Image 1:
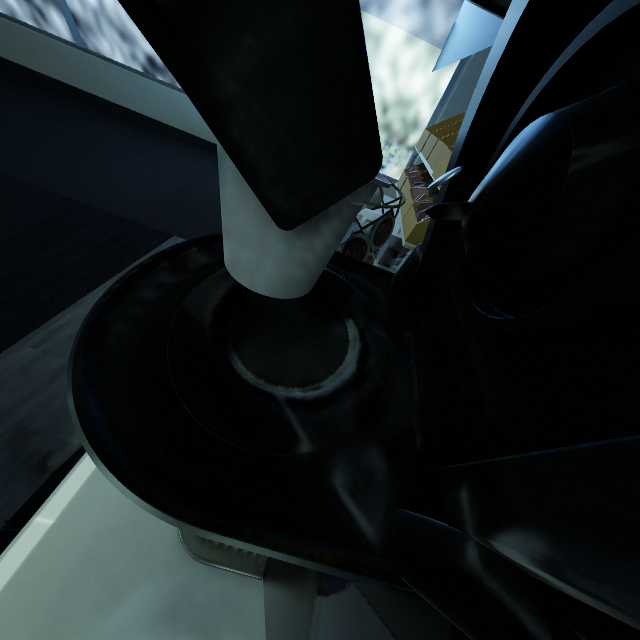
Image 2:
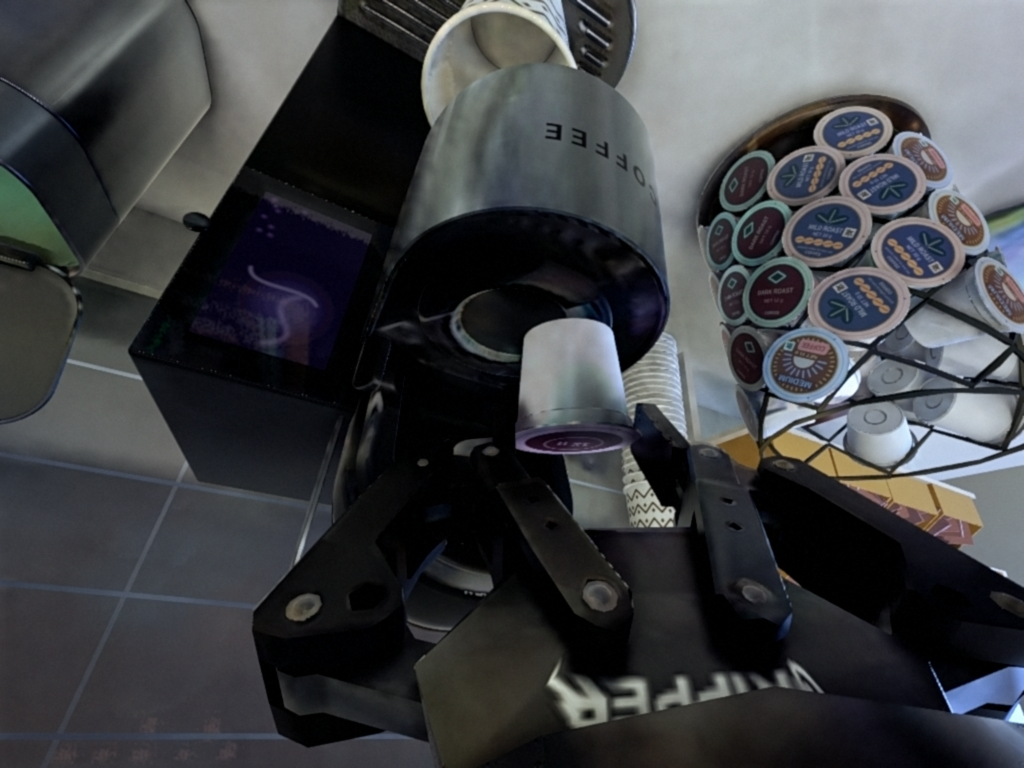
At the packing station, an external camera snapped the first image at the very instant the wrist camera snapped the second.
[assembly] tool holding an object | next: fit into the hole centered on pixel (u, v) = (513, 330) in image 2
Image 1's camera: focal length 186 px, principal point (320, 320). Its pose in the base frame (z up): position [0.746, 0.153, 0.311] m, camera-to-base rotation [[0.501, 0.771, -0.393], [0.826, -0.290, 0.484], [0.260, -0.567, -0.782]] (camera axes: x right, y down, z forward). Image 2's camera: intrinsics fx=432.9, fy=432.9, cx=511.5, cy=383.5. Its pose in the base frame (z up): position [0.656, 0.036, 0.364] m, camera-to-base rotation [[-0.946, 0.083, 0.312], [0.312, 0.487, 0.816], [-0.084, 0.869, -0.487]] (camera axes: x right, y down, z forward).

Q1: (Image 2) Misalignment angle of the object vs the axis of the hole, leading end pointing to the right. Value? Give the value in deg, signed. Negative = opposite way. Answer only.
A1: -5

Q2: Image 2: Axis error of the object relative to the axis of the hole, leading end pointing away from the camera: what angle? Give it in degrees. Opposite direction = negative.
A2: -9

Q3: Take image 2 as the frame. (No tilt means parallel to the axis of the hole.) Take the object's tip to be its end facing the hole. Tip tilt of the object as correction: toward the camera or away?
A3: As correction, the tip should be tilted 9° away from the camera.

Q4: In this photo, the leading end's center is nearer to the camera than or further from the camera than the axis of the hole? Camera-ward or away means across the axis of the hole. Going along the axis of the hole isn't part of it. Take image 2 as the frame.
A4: Nearer

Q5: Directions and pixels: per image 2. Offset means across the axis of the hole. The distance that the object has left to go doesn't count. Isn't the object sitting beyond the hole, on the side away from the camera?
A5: No

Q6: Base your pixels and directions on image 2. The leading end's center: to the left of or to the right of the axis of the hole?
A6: Right

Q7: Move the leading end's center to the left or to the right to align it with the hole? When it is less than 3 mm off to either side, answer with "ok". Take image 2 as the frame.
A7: Left
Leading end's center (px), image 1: (273, 269)
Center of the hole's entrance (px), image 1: (296, 323)
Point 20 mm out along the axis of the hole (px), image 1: (306, 289)
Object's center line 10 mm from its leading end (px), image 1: (278, 248)
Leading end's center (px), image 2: (567, 337)
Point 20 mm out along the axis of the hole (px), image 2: (509, 369)
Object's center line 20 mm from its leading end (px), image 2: (570, 382)
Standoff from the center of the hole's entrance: 7.2 mm
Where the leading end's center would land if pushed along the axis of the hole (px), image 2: (568, 324)
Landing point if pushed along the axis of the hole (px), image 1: (272, 281)

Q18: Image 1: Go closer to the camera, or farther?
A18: Closer.
